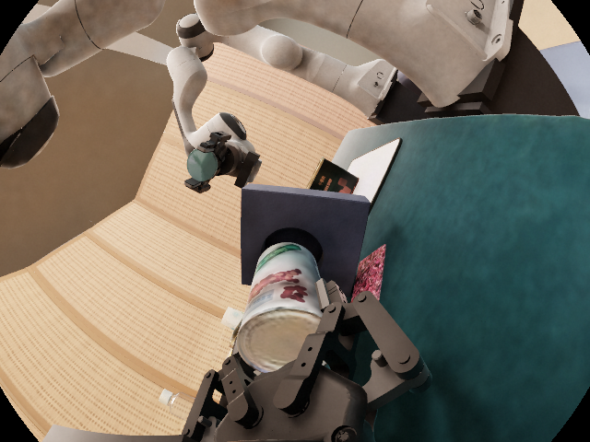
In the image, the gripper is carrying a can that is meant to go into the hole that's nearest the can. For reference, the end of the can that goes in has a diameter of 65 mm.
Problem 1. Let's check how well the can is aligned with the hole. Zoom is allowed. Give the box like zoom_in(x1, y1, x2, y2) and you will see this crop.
zoom_in(160, 190, 410, 440)
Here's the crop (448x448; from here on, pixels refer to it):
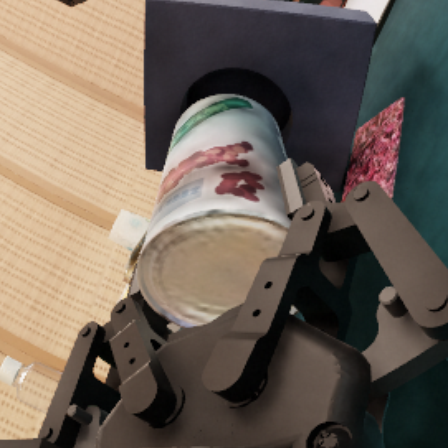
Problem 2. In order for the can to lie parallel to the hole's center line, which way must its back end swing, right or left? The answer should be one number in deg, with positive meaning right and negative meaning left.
-6
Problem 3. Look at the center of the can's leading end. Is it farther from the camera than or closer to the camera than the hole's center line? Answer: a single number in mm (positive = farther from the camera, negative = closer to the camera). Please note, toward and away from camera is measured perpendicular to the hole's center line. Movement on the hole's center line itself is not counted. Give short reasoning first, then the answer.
Leading end at [227, 144], hole at [235, 120]
Gap along the axis ≈ 12.9 mm
Pushed straight in, it lands at [229, 134]
Its miss has a component of 14.4 px farther from the camera
Scale that way ≈ 1.39 px/mm
Offset = 14.4 / 1.39 = 10.4 mm
So: 10.4
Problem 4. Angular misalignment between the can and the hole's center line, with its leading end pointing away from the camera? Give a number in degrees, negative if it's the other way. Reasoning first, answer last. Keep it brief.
If it were straight, the can would be seen about 32° from end-on
It's seen about 26° from end-on
Its back end leans 32 - 26 = 6° closer to the camera, so its leading end points farther from the camera
So: 6
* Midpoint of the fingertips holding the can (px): [226, 218]
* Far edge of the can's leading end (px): [218, 189]
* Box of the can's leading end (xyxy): [173, 94, 281, 190]
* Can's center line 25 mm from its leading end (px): [227, 165]
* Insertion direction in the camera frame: [0.08, -0.33, 0.94]
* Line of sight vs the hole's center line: 29°
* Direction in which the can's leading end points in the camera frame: [-0.03, -0.25, 0.97]
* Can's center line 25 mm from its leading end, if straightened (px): [221, 168]
